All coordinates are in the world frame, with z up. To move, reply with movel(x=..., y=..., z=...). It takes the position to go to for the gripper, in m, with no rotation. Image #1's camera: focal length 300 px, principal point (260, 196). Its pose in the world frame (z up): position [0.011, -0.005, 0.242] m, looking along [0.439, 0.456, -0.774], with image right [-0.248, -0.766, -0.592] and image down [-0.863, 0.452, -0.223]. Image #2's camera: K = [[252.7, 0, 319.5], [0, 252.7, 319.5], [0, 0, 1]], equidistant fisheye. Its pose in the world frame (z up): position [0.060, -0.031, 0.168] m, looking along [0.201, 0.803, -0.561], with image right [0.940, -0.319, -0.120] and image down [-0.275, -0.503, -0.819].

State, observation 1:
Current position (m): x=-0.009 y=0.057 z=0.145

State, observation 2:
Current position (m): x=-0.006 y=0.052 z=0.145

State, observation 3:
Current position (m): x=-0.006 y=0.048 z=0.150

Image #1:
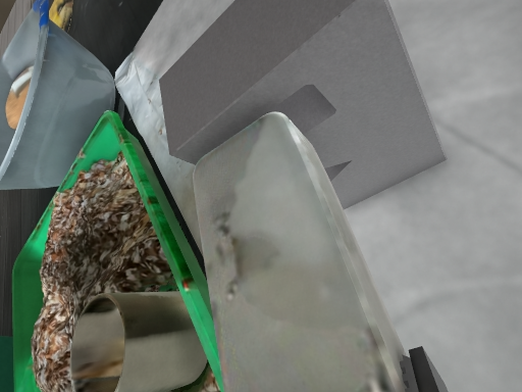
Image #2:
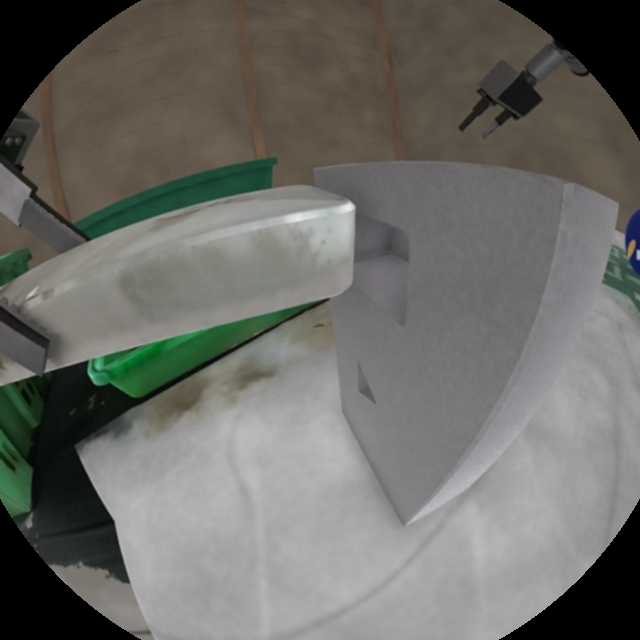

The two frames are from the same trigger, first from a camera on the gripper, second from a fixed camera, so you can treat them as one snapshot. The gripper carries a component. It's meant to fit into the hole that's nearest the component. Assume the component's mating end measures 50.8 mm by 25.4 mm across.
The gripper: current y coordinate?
0.048
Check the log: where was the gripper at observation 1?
x=-0.009 y=0.057 z=0.145
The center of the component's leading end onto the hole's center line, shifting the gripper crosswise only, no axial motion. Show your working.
Now at x=-0.006 y=0.048 z=0.150
Move by x=0.000 y=-0.012 z=-0.007
x: -0.006 + 0.000 = -0.006
y: 0.048 - 0.012 = 0.036
z: 0.150 - 0.007 = 0.143
Answer: movel(x=-0.006, y=0.036, z=0.143)
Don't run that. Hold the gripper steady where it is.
movel(x=-0.006, y=0.048, z=0.150)
